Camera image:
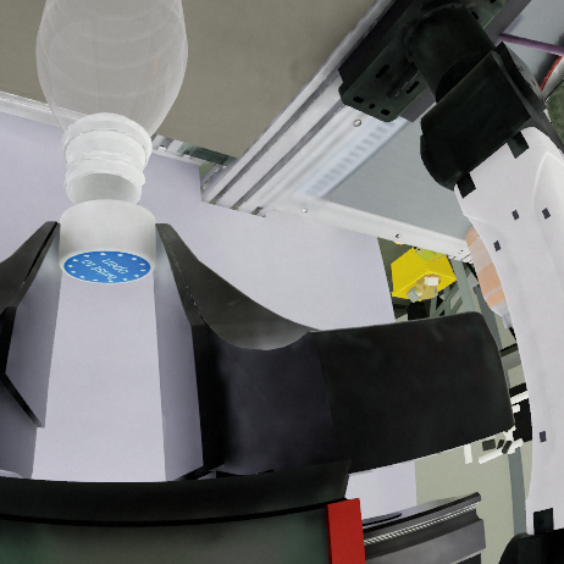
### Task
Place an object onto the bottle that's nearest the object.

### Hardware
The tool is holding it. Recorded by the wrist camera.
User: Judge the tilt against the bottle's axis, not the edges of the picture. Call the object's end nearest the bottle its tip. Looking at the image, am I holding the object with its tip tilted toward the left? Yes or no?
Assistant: Yes
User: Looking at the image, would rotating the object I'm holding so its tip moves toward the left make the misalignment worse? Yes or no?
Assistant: Yes
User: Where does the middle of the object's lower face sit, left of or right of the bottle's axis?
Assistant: Right
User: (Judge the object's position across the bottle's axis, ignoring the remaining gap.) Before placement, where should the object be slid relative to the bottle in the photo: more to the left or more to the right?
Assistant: It should be slid more to the left.
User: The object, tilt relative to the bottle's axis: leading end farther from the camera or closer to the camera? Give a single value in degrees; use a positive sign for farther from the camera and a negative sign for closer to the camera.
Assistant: -3
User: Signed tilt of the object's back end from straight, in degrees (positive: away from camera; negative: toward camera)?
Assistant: +3°
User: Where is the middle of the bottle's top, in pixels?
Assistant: [103, 193]
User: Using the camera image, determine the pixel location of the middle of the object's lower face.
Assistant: [107, 223]
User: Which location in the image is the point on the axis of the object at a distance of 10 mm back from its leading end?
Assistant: [107, 251]
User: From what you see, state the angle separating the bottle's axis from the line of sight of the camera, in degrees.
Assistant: 56
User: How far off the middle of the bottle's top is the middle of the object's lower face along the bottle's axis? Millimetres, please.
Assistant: 11.1 mm
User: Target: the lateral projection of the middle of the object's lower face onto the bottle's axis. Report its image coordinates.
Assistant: [101, 222]
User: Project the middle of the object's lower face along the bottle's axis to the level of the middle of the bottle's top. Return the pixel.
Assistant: [109, 194]
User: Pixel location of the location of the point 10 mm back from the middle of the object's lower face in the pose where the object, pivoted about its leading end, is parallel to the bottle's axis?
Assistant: [106, 251]
